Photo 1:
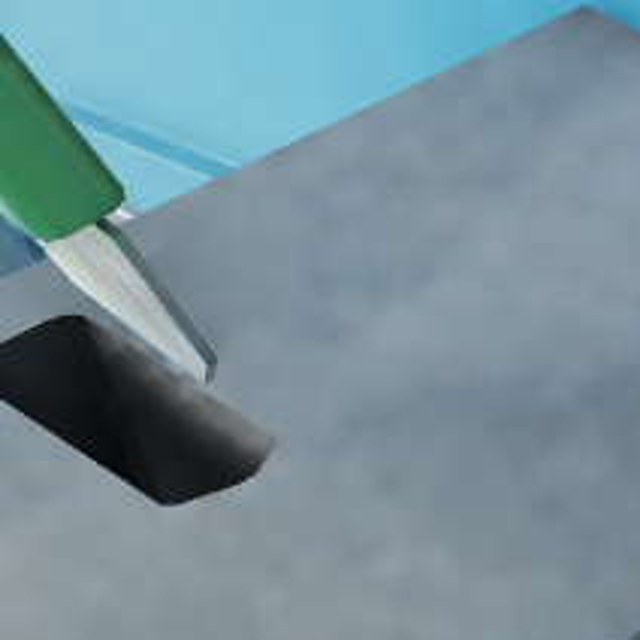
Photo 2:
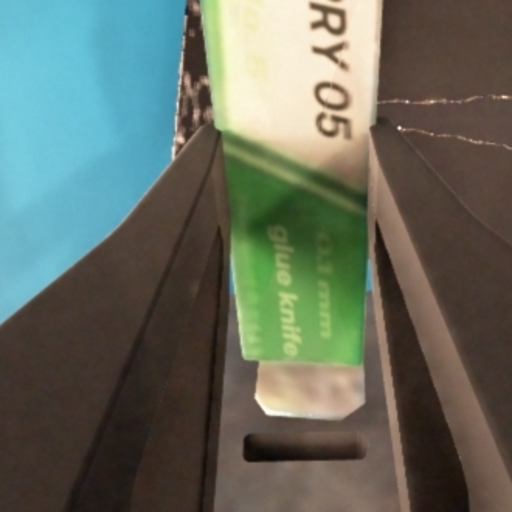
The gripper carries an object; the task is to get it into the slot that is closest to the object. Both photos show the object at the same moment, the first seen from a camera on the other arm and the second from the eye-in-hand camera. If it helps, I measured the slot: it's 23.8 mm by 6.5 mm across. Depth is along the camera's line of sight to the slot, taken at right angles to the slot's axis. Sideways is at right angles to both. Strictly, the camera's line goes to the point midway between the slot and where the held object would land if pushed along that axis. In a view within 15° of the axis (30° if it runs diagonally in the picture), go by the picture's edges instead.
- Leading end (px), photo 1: (154, 341)
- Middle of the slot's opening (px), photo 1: (124, 408)
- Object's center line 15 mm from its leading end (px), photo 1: (36, 196)
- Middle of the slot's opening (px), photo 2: (306, 446)
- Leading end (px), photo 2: (306, 418)
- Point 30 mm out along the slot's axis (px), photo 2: (305, 320)
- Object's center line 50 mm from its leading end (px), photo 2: (304, 225)
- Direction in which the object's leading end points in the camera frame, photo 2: [0.02, 0.84, 0.55]
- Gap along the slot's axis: 0.004 m
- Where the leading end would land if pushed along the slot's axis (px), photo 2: (307, 434)
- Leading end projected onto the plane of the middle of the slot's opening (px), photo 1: (172, 384)

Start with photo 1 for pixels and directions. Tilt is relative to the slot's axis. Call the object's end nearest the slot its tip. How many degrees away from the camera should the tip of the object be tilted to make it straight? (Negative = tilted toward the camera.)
-2°

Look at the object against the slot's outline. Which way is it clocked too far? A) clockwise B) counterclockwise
A

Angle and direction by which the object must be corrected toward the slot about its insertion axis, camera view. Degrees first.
3° counterclockwise

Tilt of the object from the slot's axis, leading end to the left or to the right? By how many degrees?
Right, 9°

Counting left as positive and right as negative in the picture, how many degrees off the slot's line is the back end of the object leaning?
9°
